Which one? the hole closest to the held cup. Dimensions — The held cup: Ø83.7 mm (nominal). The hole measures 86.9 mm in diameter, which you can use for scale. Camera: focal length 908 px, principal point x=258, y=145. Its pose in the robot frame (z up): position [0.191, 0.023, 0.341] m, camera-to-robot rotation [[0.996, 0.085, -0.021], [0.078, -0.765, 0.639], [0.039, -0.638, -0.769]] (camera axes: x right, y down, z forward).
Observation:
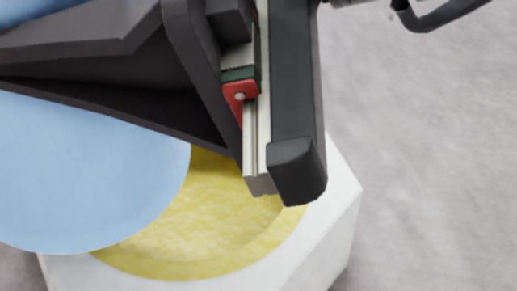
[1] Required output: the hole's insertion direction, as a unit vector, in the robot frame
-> [0.00, 0.00, -1.00]
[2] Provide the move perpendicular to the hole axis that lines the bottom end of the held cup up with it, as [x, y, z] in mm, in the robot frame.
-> [35.9, 20.6, 0.0]
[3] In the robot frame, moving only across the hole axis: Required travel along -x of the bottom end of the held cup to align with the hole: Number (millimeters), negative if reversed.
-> -36
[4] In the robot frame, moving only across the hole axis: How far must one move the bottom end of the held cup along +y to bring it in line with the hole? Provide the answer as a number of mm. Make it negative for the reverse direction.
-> 21
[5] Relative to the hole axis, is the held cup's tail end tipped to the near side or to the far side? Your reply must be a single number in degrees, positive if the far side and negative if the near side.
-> -3
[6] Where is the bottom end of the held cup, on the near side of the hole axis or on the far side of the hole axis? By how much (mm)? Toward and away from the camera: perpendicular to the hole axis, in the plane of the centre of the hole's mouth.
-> 11 mm to the near side
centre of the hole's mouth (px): x=183, y=168
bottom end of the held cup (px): x=74, y=154
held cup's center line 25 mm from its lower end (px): x=62, y=110
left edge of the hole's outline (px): x=72, y=180
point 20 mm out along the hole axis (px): x=181, y=135
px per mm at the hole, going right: 2.5
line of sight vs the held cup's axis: 38 deg
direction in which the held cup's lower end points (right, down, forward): [-0.01, 0.60, 0.80]
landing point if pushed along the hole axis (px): x=83, y=202
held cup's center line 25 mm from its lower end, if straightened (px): x=65, y=107
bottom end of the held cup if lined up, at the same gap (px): x=181, y=119
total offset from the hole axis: 41 mm
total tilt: 3 deg
